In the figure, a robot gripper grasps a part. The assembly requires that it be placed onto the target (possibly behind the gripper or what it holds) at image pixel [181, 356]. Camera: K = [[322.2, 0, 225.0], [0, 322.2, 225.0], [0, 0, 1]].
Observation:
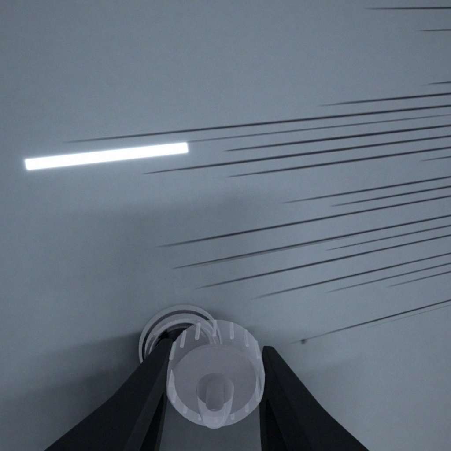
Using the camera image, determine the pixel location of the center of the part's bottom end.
(215, 360)
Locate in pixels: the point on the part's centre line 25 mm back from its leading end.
(214, 423)
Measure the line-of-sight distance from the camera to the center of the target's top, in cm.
11.8 cm
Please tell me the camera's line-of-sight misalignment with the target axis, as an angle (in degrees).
28°
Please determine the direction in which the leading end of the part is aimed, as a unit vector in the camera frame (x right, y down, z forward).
[-0.01, -0.23, 0.97]
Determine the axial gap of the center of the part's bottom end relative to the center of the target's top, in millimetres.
5.5 mm
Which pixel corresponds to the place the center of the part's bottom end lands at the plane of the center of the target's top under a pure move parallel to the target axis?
(212, 353)
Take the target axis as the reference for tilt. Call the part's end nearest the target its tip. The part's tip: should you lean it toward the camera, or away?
away
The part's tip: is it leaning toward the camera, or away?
toward
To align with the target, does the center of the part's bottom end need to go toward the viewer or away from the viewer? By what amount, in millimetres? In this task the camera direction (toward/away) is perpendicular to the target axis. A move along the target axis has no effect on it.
toward, 3.2 mm
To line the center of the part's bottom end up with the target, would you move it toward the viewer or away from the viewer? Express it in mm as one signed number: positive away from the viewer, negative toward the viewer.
-3.2
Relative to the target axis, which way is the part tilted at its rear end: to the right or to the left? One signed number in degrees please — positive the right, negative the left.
-15
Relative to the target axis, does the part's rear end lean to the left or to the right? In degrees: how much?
left, 15°
